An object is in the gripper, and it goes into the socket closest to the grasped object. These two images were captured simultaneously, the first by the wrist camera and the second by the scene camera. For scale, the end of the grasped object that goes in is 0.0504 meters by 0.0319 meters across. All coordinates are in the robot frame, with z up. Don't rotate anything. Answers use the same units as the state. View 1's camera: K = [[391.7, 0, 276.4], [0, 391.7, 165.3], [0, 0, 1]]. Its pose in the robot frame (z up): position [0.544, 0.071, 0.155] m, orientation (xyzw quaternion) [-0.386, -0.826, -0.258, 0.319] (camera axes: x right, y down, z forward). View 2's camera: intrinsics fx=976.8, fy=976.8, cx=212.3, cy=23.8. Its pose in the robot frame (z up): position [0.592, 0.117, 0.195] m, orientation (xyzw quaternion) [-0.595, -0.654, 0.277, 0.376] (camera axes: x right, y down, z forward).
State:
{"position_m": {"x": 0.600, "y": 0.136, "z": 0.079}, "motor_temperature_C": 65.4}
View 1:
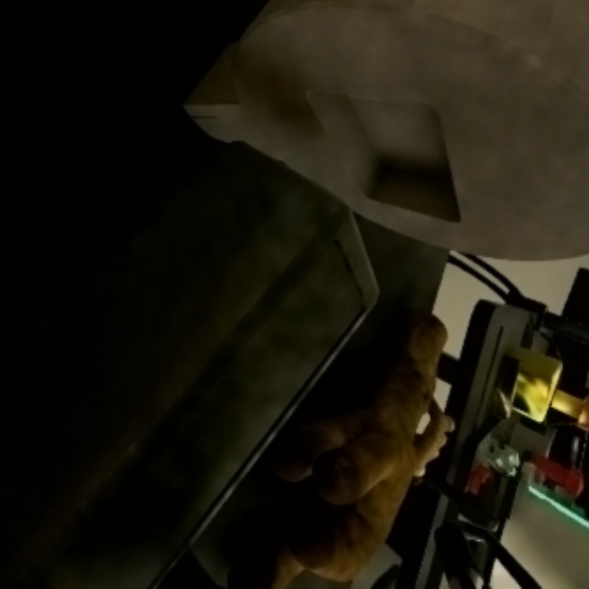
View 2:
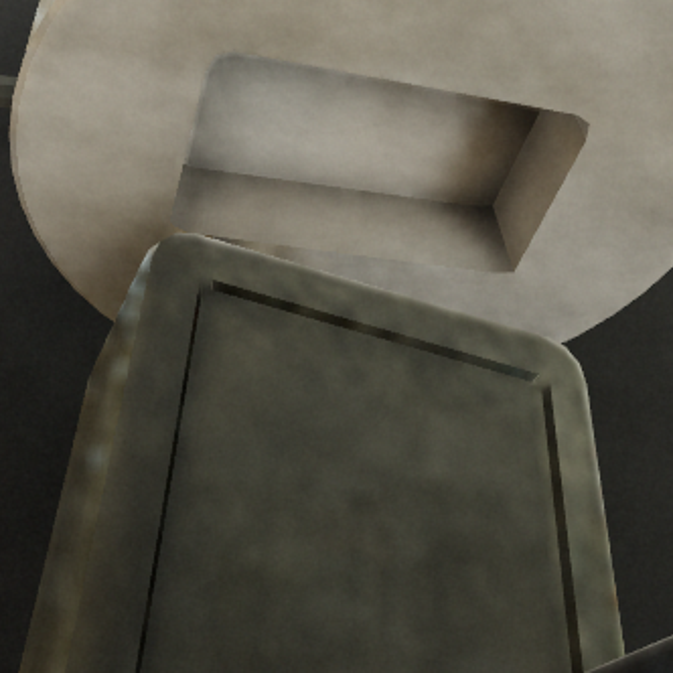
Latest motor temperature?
65.4 C

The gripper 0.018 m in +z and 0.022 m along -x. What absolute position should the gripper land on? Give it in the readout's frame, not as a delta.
{"x": 0.578, "y": 0.136, "z": 0.097}
